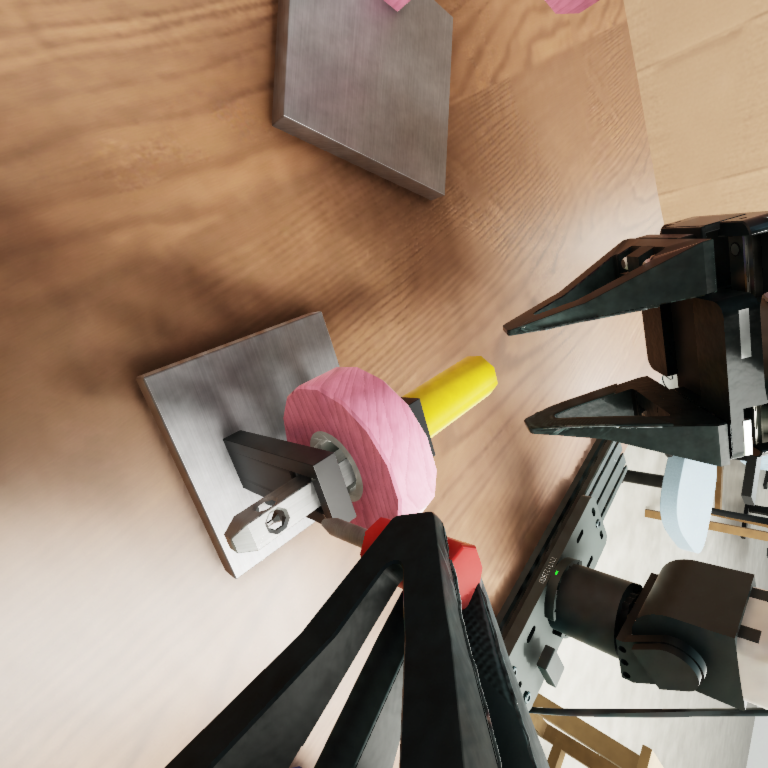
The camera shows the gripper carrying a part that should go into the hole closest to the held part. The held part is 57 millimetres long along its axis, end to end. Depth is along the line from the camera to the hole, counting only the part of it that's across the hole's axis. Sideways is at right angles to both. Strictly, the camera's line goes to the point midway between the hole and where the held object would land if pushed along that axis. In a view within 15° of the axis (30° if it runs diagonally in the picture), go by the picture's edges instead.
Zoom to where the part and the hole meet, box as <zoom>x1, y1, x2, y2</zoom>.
<zoom>240, 440, 390, 590</zoom>
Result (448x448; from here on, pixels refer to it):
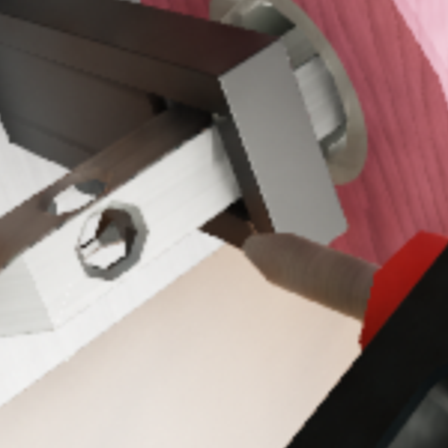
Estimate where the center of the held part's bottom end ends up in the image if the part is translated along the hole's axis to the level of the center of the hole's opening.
(162, 206)
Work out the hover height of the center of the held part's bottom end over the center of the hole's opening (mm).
19 mm
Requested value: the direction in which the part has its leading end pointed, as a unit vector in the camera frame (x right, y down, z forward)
[-0.68, 0.00, 0.73]
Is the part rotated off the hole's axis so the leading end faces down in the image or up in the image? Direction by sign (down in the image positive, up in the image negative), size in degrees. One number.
2
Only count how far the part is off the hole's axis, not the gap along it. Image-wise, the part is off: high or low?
High
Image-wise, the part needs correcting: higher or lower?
Lower
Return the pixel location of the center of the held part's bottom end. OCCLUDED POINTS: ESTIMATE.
(250, 246)
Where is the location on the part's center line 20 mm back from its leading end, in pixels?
(368, 292)
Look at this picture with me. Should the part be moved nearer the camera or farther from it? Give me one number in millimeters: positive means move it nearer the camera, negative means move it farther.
+4 mm
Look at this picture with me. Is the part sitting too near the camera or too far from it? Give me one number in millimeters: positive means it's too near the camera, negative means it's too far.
-4 mm
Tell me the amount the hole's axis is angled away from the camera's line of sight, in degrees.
33°
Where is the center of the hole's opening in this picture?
(112, 240)
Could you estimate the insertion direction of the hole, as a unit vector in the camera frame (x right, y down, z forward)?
[-0.66, -0.02, 0.75]
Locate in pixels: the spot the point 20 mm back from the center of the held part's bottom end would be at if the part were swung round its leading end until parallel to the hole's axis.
(364, 297)
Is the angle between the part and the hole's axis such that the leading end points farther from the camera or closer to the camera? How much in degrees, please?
closer, 1°
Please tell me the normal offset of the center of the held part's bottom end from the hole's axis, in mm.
7 mm
